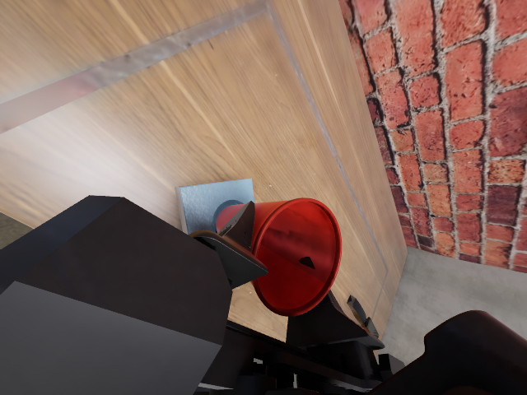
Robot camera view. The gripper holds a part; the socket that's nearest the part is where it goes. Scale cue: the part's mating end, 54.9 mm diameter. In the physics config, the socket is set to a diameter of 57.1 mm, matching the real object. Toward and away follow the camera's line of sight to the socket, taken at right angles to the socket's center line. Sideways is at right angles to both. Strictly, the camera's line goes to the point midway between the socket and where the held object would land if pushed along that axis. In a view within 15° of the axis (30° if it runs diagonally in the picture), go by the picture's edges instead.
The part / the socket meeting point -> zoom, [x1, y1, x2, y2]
[180, 120, 350, 290]
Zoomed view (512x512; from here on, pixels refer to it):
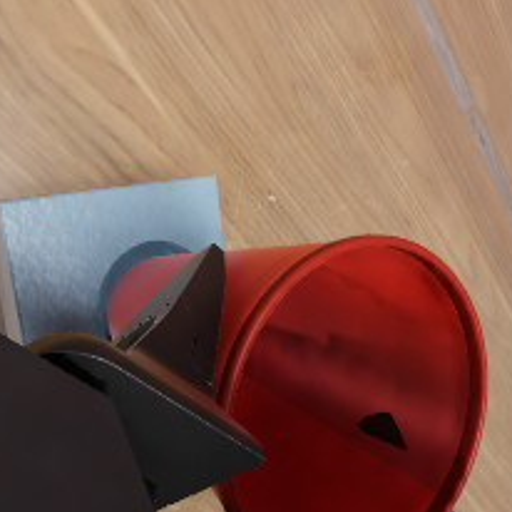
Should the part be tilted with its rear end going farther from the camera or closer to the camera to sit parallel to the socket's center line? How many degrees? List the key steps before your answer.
Leading end at [163, 311]
50 mm back along its center line: [208, 332]
If it were straight, that would be at [222, 336]
The difference has a component of 14.0 px closer to the camera
At about 2.2 px/mm, that's 14.0 / 2.2 = 6.4 mm
Its rear end leans asin(6.4 / 50) = 7° that way, so its leading end points farther from the camera
Answer: 7° farther
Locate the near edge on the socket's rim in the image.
[103, 278]
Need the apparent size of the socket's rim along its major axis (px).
123
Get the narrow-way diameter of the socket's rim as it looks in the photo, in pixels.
107
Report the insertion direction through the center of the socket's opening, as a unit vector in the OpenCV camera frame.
[-0.59, -0.06, 0.81]
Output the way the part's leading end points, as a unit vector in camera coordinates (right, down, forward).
[-0.49, -0.01, 0.87]
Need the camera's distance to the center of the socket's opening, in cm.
23.8 cm
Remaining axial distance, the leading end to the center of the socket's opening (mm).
Can't tell exactly from this far: roughly 4 to 29 mm. A closer look would settle it.
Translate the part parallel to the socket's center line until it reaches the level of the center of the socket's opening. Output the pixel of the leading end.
[154, 307]
